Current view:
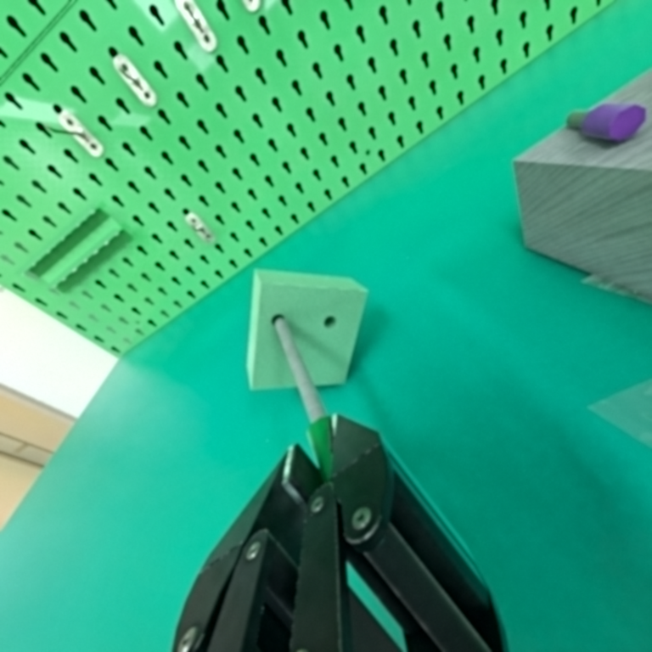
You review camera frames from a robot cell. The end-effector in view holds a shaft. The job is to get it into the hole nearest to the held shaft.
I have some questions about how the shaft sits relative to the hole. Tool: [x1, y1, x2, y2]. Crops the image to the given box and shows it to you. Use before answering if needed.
[230, 270, 330, 370]
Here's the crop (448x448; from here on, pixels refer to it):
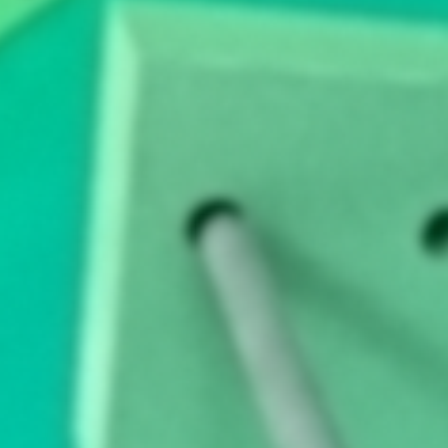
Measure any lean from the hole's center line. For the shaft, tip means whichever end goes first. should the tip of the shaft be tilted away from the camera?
yes
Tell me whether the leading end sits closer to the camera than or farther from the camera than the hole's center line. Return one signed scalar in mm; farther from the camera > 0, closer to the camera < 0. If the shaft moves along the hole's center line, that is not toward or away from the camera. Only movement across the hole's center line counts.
-1.7
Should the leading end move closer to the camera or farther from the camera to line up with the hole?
farther
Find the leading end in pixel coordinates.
[222, 229]
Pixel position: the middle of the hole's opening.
[216, 227]
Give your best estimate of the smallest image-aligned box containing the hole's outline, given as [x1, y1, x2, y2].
[183, 197, 248, 256]
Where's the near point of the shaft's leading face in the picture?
[215, 213]
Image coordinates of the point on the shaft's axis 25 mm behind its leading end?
[258, 317]
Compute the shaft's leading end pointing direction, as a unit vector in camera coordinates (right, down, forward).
[-0.34, -0.52, 0.78]
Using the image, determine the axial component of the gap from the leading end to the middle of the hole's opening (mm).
4.8
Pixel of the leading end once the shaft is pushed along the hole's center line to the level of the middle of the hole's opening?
[217, 217]
